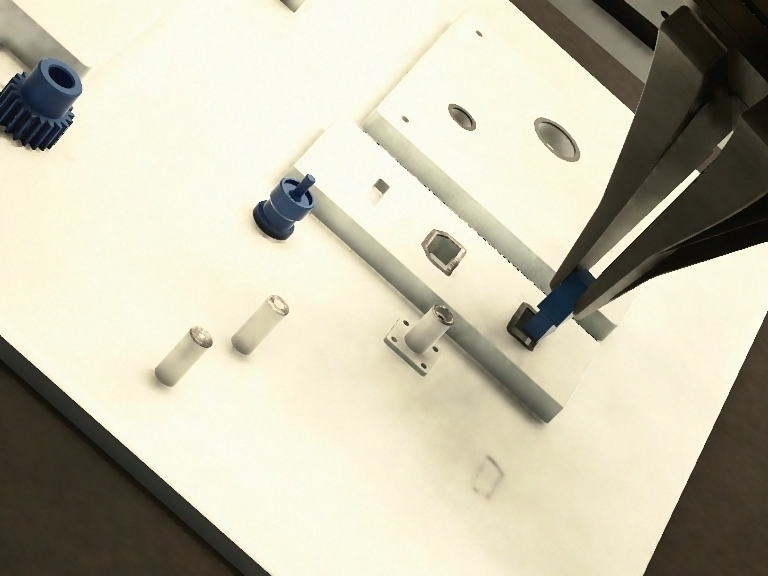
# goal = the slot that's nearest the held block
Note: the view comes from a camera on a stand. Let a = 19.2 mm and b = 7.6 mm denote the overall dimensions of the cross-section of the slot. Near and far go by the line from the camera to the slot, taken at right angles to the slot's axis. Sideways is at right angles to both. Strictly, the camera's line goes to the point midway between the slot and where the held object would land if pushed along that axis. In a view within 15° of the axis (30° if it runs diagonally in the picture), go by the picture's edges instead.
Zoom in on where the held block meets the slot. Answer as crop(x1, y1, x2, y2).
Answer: crop(480, 240, 620, 380)
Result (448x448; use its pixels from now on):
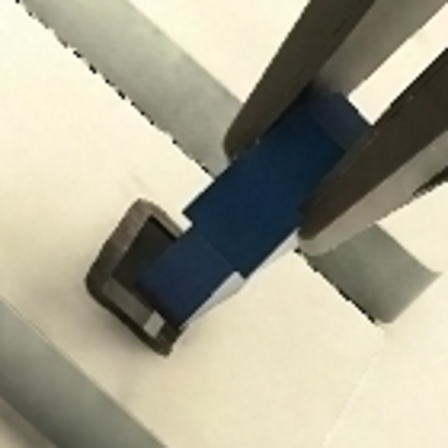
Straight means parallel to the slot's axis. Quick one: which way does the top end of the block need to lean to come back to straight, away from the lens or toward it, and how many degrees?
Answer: Toward the lens, 4°
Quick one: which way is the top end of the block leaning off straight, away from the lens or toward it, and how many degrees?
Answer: Away from the lens, 4°
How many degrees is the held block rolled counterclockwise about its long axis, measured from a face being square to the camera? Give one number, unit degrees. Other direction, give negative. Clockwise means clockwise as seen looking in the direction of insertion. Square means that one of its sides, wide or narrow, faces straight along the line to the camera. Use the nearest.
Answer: -6
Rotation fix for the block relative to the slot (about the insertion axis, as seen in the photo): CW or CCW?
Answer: CCW
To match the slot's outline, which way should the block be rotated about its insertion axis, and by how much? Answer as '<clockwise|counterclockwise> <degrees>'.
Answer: counterclockwise 12
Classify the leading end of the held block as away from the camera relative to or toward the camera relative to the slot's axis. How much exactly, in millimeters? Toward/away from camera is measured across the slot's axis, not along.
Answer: 0.9 mm toward
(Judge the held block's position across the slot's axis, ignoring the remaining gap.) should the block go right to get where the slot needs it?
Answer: no
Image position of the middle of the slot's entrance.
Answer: (152, 275)
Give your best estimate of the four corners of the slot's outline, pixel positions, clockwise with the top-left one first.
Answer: (149, 213), (204, 262), (155, 340), (99, 290)
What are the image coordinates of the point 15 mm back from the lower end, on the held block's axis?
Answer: (279, 192)
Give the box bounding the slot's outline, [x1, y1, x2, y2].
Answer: [99, 213, 204, 340]
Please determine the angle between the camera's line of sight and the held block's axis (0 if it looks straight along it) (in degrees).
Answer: 65
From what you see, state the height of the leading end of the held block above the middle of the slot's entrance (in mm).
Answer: 2.2
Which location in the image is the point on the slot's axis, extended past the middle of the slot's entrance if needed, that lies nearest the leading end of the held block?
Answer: (166, 262)
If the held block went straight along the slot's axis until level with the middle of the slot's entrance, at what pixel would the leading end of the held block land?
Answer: (172, 301)
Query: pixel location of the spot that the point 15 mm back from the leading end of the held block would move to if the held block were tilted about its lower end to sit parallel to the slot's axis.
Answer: (277, 196)
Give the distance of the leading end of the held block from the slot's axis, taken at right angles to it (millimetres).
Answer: 3.4
